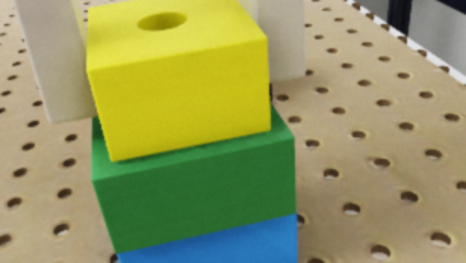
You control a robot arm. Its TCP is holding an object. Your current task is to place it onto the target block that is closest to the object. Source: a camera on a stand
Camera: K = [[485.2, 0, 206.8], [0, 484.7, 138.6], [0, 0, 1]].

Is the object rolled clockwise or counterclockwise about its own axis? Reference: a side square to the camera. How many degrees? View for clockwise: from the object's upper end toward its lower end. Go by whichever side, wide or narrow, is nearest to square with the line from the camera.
4° counterclockwise
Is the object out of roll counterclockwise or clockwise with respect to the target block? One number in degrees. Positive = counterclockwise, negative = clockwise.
1
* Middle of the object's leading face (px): (180, 104)
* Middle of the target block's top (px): (179, 107)
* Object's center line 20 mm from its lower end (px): (171, 50)
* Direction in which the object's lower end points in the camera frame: [0.10, 0.82, 0.56]
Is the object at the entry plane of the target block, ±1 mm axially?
Yes
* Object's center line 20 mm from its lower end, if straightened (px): (171, 50)
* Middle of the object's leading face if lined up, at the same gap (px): (179, 104)
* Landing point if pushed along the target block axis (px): (180, 106)
